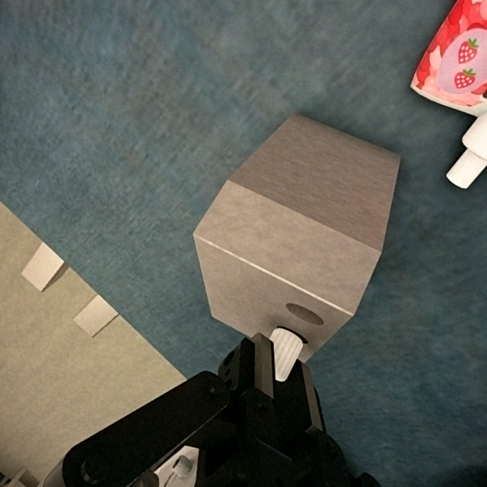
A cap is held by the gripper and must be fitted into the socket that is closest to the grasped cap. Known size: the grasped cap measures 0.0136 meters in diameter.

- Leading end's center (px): [289, 335]
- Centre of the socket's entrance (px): [292, 334]
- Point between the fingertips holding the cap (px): [268, 373]
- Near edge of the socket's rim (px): [294, 331]
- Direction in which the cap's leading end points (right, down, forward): [0.49, -0.78, 0.39]
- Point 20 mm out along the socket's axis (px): [271, 378]
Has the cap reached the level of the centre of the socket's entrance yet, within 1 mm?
Yes
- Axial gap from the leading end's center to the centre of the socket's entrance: 0.4 mm
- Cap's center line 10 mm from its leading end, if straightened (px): [279, 356]
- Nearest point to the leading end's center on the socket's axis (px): [291, 335]
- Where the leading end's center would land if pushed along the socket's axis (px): [290, 334]
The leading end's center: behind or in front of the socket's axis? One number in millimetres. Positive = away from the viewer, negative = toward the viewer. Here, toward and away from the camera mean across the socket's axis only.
1.4
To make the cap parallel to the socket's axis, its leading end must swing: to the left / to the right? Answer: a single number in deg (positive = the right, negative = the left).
-1
